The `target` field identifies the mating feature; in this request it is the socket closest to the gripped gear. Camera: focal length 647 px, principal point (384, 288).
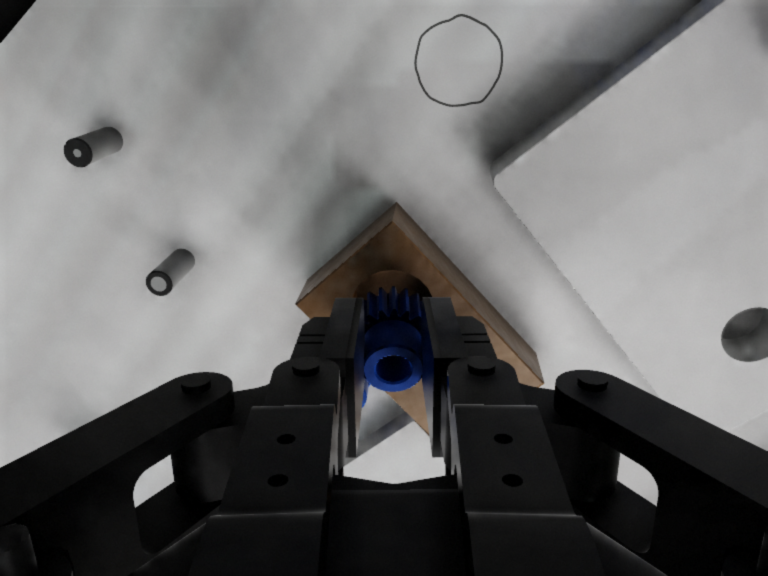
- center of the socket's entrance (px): (392, 308)
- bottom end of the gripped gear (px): (391, 319)
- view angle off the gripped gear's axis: 37°
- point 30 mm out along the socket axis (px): (384, 363)
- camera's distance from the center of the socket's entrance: 18.1 cm

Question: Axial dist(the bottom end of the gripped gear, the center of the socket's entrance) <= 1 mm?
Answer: no
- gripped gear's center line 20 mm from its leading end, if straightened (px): (386, 356)

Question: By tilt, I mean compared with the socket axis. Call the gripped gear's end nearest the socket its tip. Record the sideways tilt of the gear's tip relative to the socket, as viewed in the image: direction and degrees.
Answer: Left, 6°

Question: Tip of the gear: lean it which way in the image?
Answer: Right

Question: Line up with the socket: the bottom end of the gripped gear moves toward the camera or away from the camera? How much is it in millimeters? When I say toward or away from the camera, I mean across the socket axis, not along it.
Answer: toward, 0.5 mm

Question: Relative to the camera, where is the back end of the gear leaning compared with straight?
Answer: Away from the camera

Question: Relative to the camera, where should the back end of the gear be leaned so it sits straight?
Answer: Toward the camera

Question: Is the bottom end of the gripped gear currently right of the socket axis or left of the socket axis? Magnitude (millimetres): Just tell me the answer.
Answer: right, 0.3 mm
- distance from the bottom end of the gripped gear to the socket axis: 0.6 mm
